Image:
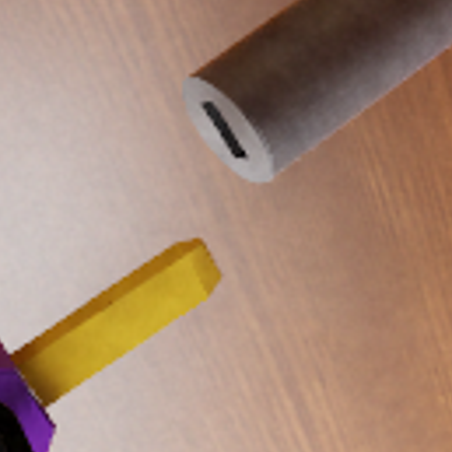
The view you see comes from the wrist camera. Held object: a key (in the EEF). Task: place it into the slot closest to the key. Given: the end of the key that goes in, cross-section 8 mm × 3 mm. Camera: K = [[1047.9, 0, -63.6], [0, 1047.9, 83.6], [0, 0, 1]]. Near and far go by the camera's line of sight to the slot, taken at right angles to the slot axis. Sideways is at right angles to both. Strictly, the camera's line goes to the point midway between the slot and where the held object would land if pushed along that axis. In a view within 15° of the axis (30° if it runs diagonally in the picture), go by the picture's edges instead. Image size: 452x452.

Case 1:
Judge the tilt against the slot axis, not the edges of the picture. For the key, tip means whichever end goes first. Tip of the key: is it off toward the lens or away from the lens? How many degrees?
Toward the lens, 6.6°

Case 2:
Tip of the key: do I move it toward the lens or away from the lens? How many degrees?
Away from the lens, 6.6°
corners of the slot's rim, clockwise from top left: (199, 102), (212, 101), (249, 159), (235, 158)

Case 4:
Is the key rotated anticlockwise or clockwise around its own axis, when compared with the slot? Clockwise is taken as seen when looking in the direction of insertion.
clockwise

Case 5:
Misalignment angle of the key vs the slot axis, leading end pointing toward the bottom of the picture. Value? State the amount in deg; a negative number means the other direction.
2.4

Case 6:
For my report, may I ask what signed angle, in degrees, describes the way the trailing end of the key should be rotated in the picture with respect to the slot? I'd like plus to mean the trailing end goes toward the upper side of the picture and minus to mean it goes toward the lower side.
-2.4°
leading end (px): (211, 256)
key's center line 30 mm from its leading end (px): (10, 393)
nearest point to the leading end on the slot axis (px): (144, 189)

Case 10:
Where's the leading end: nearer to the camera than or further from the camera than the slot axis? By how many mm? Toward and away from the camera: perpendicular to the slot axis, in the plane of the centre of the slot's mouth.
nearer, 5.4 mm
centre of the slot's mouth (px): (224, 130)

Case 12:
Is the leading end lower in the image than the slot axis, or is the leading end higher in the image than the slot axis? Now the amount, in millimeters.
lower, 11.7 mm

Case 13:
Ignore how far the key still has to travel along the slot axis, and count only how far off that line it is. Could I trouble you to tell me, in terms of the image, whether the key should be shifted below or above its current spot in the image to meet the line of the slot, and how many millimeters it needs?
Above, 11.7 mm
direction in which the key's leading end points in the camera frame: [0.84, -0.55, 0.05]
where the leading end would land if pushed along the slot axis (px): (295, 193)
